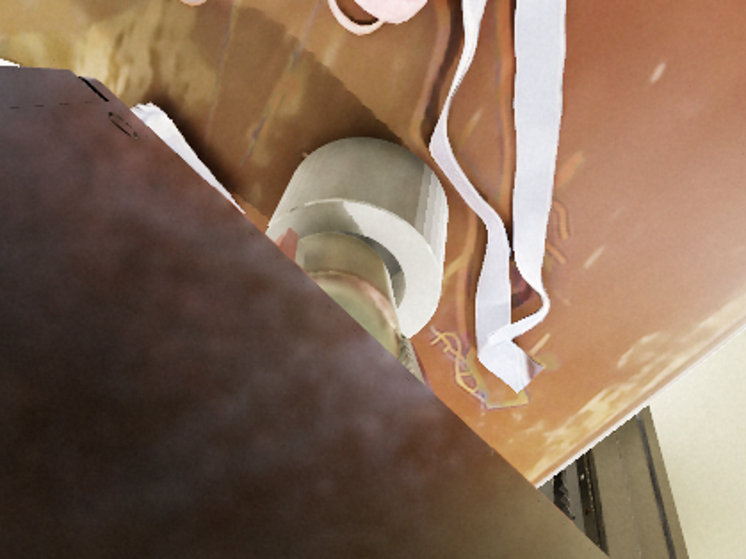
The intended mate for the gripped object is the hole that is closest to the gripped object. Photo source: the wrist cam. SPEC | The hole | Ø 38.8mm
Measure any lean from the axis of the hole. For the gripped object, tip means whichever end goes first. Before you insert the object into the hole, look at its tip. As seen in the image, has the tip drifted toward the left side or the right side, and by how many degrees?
The left side, 4.9 degrees

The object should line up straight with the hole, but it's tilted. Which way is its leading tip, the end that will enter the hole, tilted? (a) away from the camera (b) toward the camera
a

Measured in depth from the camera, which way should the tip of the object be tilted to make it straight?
Toward the camera

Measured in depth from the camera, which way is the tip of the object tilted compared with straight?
Away from the camera

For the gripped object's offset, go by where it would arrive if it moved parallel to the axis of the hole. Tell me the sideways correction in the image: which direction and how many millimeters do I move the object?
Right, 4.0 mm

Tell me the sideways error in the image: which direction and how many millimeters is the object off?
Left, 4.0 mm
